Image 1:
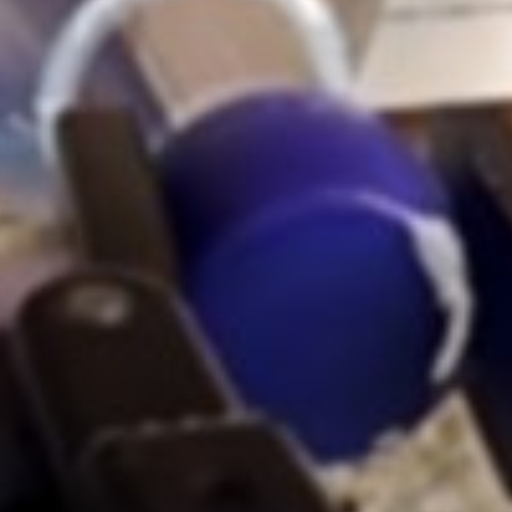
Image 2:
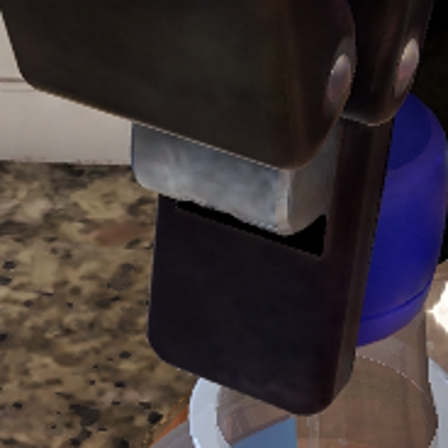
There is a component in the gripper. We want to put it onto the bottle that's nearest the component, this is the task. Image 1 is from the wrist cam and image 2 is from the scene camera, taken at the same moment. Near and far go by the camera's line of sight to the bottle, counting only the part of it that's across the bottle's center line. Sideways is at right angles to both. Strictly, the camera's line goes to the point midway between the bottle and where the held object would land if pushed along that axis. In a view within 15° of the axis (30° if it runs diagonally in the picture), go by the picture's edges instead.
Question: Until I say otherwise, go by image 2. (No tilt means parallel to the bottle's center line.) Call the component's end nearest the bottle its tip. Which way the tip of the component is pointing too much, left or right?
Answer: It points too much to the left.
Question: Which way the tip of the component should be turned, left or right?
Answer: It should be turned to the right.
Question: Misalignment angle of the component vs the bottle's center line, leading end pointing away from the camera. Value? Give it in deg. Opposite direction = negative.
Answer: -4
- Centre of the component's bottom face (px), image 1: [275, 229]
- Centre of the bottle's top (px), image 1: [247, 185]
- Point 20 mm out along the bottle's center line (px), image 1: [314, 296]
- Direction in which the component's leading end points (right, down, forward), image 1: [-0.04, -0.38, 0.93]
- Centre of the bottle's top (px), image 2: [322, 301]
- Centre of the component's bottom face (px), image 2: [296, 275]
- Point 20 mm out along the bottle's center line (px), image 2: [318, 166]
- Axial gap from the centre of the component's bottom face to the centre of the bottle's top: 4.5 mm
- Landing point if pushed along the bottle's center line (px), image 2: [297, 304]
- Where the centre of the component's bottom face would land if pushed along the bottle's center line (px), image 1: [261, 205]
